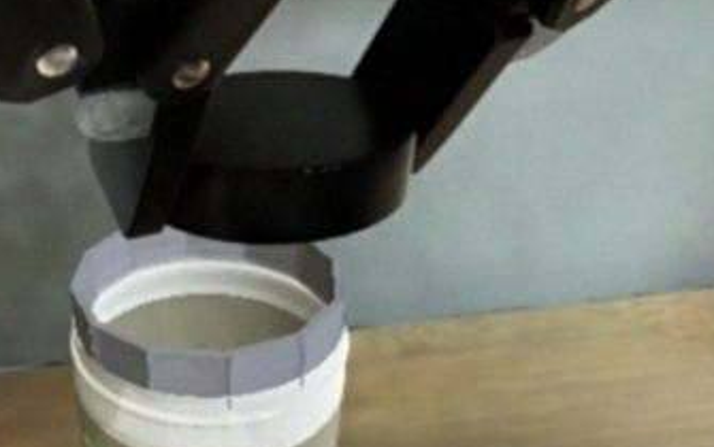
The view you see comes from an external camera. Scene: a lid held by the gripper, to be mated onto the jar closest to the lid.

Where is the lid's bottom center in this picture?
[263, 178]

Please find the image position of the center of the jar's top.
[203, 273]

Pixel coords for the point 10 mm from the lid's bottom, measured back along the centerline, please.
[265, 129]

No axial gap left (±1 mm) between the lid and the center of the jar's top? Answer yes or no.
No

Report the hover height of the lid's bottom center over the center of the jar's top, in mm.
4.1 mm

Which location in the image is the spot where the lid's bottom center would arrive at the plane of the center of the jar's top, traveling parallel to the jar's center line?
[262, 197]

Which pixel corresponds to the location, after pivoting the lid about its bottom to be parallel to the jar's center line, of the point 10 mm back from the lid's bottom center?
[264, 129]

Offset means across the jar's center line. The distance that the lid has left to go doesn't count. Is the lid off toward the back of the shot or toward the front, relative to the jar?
Toward the back

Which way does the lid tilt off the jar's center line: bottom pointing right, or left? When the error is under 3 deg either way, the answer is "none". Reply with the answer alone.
none
